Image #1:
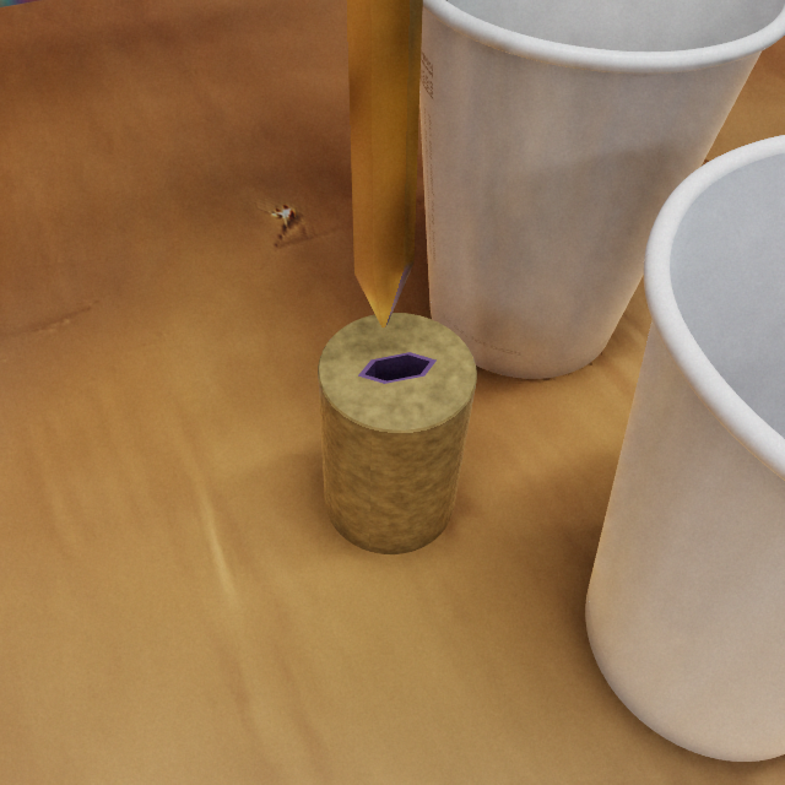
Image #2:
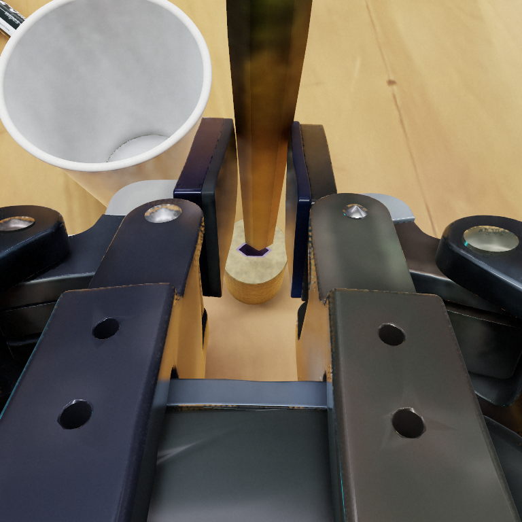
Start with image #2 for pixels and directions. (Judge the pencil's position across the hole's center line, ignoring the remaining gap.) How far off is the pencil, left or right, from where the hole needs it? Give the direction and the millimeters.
2.5 mm right
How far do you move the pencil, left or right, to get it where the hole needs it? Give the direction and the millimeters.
2.5 mm left
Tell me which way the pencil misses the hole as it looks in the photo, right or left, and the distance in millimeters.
Right, 2.5 millimeters
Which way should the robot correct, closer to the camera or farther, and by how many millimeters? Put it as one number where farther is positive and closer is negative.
+3.2 mm
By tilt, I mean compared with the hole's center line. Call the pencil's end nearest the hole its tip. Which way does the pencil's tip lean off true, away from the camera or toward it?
Away
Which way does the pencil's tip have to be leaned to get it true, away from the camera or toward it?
Toward
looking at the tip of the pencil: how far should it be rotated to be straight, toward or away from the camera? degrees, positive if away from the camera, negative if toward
-6°
